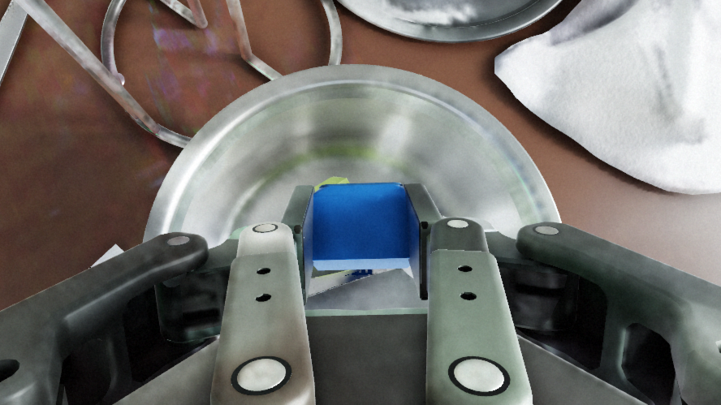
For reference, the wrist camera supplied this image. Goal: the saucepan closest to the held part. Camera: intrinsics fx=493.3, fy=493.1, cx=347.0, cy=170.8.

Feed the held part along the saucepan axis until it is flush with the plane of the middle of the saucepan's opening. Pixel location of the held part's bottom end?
x=361, y=240
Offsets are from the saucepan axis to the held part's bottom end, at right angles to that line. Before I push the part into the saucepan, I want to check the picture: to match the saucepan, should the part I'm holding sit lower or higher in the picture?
lower
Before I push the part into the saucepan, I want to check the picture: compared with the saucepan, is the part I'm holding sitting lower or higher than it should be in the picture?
higher
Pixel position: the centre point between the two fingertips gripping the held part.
x=360, y=214
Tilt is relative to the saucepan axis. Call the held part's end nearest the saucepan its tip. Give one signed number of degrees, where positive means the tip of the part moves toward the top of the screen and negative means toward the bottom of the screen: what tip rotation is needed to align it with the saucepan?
2
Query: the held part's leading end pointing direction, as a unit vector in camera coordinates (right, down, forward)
[0.03, 0.28, 0.96]
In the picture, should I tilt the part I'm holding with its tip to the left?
Yes
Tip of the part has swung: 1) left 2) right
2
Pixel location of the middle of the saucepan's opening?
x=361, y=263
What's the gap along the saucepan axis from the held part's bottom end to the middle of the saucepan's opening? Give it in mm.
Can't tell exactly when looking along the axis: roughly 0 to 14 mm. A look from the side would help.
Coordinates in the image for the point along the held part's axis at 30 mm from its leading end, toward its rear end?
x=362, y=224
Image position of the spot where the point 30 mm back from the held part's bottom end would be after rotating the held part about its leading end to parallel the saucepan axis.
x=372, y=228
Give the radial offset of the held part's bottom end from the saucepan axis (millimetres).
8 mm
